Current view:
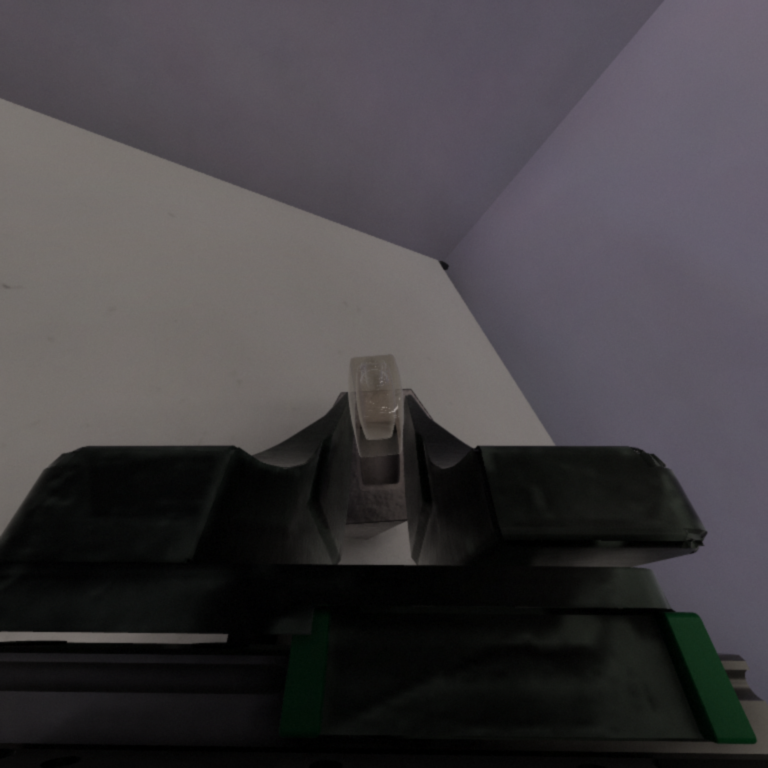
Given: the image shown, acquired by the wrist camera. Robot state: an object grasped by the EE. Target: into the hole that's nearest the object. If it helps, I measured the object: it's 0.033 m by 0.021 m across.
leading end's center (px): (377, 423)
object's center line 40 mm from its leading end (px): (374, 375)
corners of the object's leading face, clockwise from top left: (354, 395), (395, 392), (404, 454), (357, 459)
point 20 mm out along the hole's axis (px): (379, 448)
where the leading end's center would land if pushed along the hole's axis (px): (377, 433)

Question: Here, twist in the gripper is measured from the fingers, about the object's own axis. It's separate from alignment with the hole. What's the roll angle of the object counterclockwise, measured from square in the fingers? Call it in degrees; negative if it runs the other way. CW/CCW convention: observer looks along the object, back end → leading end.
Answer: 6

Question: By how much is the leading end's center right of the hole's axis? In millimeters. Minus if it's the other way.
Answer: -0.8

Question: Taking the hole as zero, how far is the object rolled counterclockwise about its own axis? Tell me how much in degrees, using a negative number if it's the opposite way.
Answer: 2

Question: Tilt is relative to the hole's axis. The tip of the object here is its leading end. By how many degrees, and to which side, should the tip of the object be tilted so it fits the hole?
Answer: 2° to the left

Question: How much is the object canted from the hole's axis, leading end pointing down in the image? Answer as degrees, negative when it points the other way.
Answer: 15

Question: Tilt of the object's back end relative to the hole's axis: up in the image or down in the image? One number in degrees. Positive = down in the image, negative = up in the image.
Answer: -15

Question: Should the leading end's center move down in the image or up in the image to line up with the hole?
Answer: down

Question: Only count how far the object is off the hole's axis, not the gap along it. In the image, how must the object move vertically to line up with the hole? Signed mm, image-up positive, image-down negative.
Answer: -10.5 mm
